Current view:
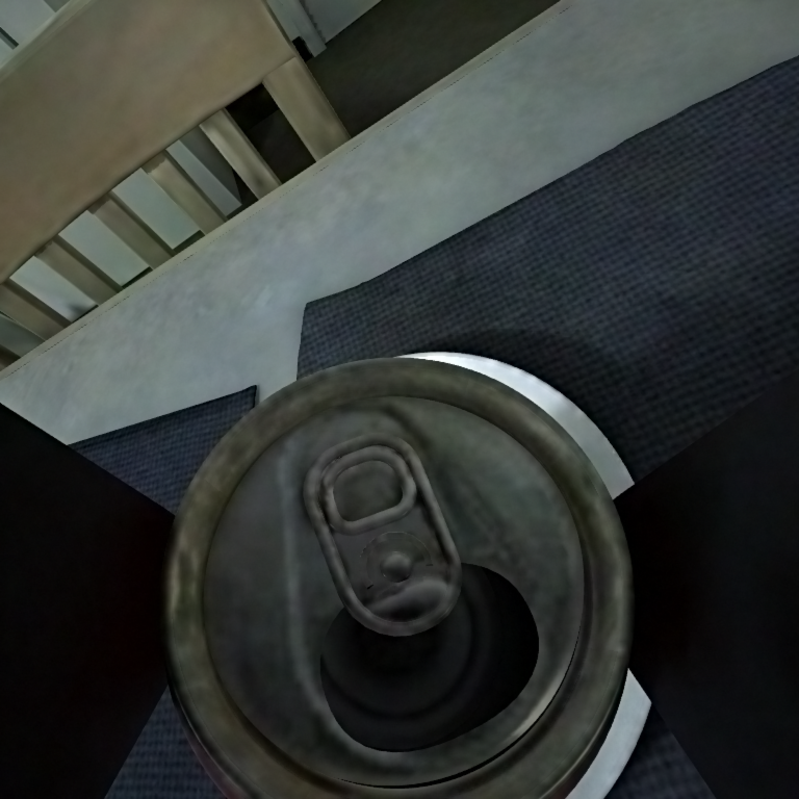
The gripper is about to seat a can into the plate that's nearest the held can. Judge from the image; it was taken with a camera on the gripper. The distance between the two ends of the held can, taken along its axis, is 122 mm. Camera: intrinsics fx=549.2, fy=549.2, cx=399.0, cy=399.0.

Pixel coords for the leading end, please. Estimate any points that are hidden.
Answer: (395, 627)

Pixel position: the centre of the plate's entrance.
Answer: (388, 574)

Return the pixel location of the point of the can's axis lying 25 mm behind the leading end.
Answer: (396, 621)

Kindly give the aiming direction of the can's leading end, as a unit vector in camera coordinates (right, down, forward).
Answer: [-0.01, 0.44, 0.90]

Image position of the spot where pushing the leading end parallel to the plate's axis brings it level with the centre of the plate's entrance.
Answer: (436, 632)

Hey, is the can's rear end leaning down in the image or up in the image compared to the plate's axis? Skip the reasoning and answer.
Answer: up

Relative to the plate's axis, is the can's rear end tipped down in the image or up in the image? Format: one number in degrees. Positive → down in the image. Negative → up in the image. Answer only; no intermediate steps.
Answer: -5.9

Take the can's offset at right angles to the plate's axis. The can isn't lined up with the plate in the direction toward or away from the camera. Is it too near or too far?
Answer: Too near

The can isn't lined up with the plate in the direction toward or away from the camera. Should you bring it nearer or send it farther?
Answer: Farther

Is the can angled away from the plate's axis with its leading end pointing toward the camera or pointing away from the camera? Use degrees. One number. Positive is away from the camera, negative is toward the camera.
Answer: 25.0

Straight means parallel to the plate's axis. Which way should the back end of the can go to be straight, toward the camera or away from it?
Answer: Away from the camera, by 25.0°.

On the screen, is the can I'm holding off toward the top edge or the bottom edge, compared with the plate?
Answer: bottom
